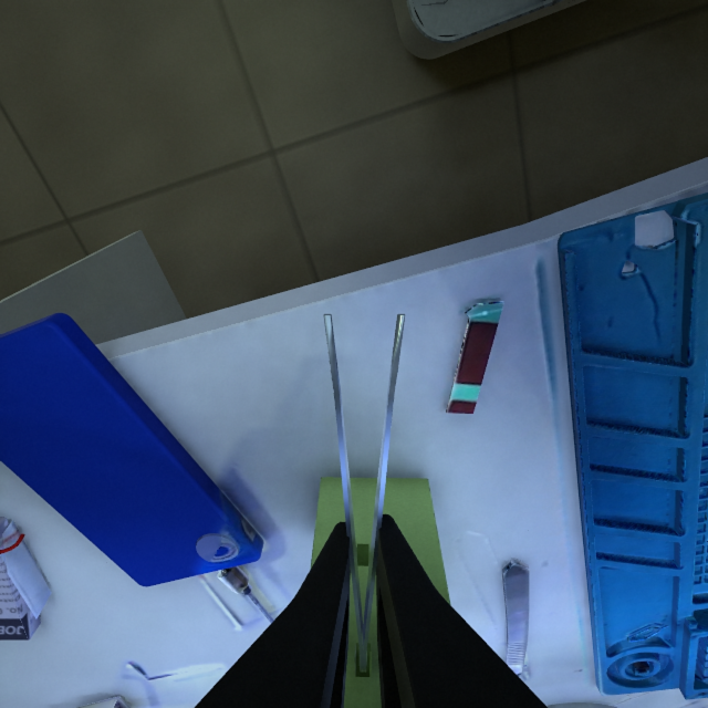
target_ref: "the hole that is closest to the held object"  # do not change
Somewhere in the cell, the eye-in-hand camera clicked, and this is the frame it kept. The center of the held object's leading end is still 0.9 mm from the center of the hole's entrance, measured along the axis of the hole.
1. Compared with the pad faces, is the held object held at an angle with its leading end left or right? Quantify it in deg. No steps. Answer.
1 degree right
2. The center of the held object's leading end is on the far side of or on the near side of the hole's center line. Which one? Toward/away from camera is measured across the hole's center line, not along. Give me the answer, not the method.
near side
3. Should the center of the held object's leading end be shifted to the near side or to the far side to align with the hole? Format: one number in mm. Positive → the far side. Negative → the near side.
2
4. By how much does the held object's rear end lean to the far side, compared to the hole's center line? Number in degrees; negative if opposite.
-4
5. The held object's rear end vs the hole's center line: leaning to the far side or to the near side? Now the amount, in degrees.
4 degrees to the near side
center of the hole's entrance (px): [363, 659]
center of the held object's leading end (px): [363, 663]
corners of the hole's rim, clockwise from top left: [354, 642], [371, 643], [372, 677], [354, 676]
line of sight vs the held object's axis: 23 degrees
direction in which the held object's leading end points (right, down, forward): [0.01, 0.84, 0.54]
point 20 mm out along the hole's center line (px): [363, 620]
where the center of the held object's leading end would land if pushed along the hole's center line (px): [362, 665]
